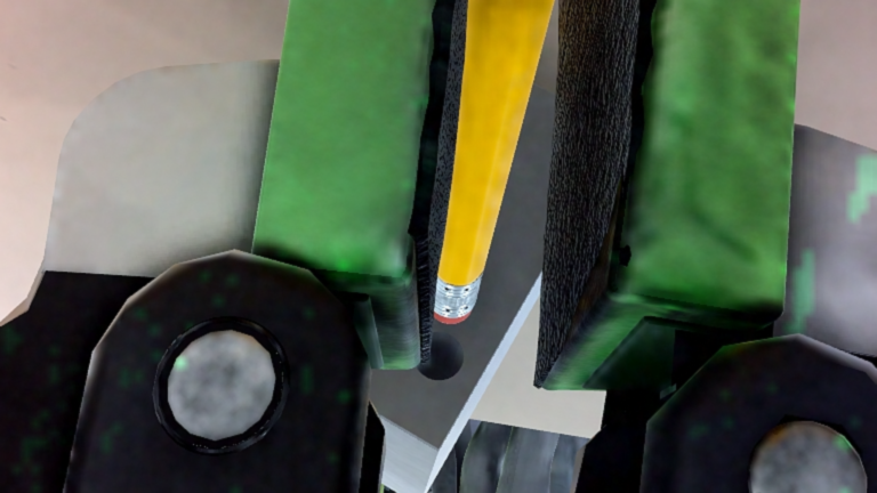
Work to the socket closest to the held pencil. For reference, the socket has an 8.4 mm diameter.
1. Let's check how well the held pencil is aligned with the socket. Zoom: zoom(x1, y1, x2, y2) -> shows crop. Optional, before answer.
zoom(310, 180, 550, 420)
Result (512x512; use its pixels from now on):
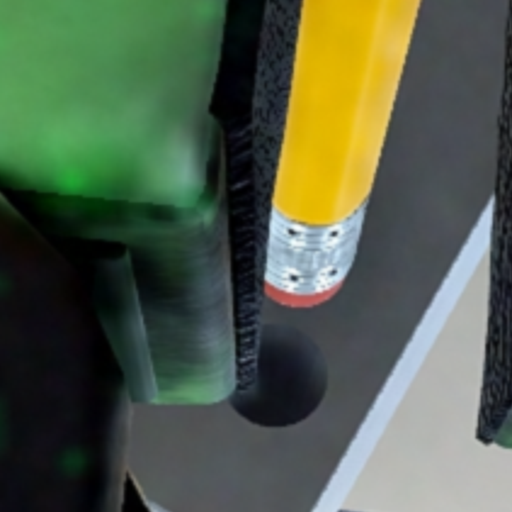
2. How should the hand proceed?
Shift the held pencil 2.0 mm nearer to the camera. Then push it straight in.
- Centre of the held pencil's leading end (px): (298, 267)
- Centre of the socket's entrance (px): (274, 374)
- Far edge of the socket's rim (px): (286, 324)
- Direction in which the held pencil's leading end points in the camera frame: [-0.06, 0.41, 0.91]
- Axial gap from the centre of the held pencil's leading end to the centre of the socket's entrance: 18.5 mm
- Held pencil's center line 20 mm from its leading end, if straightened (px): (326, 151)
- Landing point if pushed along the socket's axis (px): (278, 350)
